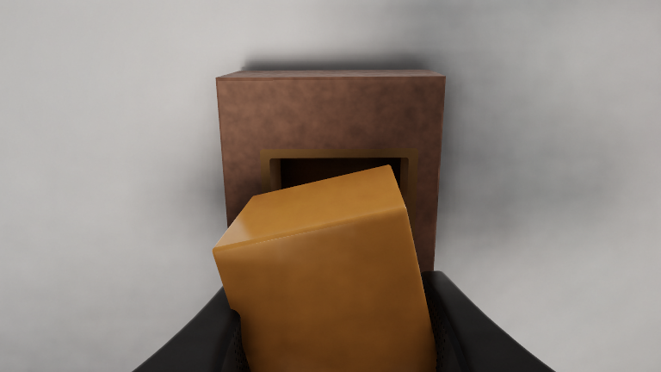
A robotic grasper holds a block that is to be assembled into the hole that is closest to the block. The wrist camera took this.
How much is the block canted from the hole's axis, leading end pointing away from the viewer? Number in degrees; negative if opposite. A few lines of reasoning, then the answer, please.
If it were straight, the block would be seen about 25° from end-on
It's seen about 22° from end-on
Its tail end leans 25 - 22 = 3° toward the viewer, so its leading end points away from the viewer
Final answer: 3

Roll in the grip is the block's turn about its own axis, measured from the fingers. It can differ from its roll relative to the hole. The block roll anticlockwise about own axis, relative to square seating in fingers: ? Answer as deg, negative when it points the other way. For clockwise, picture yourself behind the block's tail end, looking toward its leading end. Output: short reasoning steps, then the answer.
Across its leading end, its midline runs from [269, 259] to [404, 231]
Square in the fingers, that would run from [267, 244] to [405, 246]
So it's rolled about 14° anticlockwise
Final answer: 14

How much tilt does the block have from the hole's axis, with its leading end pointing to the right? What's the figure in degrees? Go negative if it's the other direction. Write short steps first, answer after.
Leading end at [336, 245]
30 mm back along its center line: [331, 295]
If it were straight, that would be at [332, 300]
The difference has a component of 1.0 px to the left
At about 4.39 px/mm, that's 1.0 / 4.39 = 0.2 mm
Its tail end leans asin(0.2 / 30) = 0° that way
Final answer: 0

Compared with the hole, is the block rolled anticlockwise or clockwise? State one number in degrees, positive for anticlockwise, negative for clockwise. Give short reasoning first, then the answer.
Across its leading end, its midline runs from [269, 259] to [404, 231]
Matched to the hole, that would run from [267, 244] to [406, 246]
So it's rolled about 13° anticlockwise
Final answer: 13

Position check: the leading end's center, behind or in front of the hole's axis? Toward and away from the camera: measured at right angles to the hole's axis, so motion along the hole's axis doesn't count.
behind

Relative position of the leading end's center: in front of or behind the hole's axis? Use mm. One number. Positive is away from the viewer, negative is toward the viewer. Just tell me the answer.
3.3
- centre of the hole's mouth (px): [338, 222]
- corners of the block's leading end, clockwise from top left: [251, 194], [390, 163], [418, 294], [287, 319]
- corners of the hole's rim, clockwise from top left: [269, 157], [408, 157], [403, 283], [275, 281]
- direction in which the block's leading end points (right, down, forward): [0.05, -0.25, 0.97]
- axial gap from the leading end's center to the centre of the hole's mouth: 9.4 mm
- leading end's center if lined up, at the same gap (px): [337, 234]
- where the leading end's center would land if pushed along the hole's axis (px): [337, 232]
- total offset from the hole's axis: 3.3 mm
